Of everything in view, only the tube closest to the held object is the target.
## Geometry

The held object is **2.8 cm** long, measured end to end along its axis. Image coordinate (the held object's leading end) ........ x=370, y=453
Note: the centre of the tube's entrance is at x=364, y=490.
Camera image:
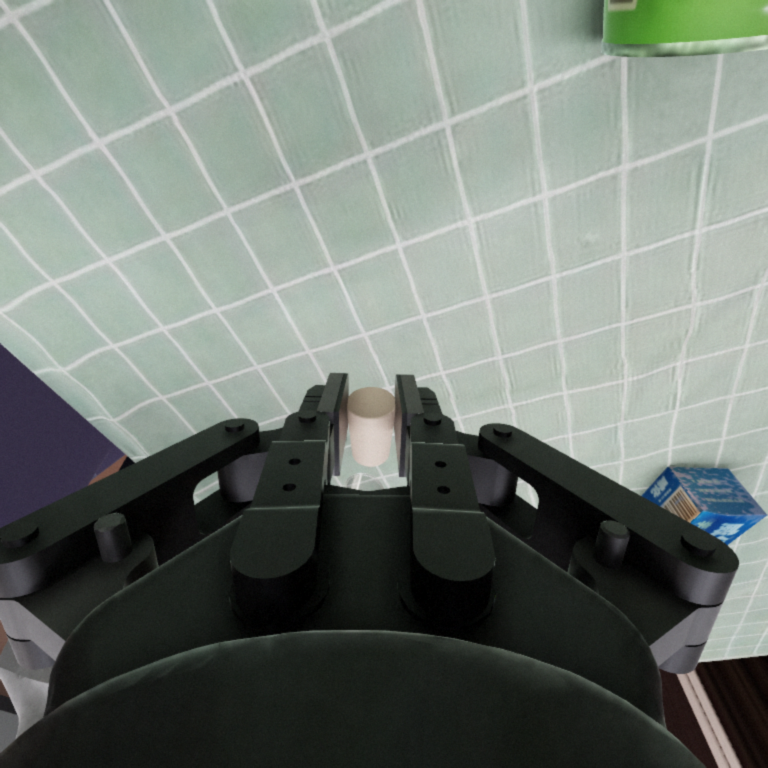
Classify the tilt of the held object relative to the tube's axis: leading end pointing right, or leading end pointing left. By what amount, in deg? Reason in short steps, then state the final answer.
Leading end at x=370, y=453
20 mm back along its center line: x=371, y=417
If it were straight, that would be at x=381, y=420
The difference has a component of 10.4 px left
At about 2.6 px/mm, that's 10.4 / 2.6 = 4.0 mm
Its back end leans asin(4.0 / 20) = 12° that way, so its leading end points right
=> Right, 12 degrees
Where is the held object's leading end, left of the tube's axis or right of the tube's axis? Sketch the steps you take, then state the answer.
Leading end at x=370, y=453, tube at x=364, y=490
Gap along the axis ≈ 25.9 mm
Pushed straight in, it lands at x=359, y=489
Its miss has a component of 4.8 px left
Scale that way ≈ 2.21 px/mm
Offset = 4.8 / 2.21 = 2.2 mm
=> Left
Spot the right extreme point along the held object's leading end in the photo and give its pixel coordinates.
x=389, y=456
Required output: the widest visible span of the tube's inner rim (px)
38 px
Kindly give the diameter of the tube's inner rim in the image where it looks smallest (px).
31 px
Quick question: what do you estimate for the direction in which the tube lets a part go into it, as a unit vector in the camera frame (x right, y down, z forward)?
[-0.22, 0.74, 0.64]
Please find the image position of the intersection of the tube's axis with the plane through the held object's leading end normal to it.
x=376, y=454
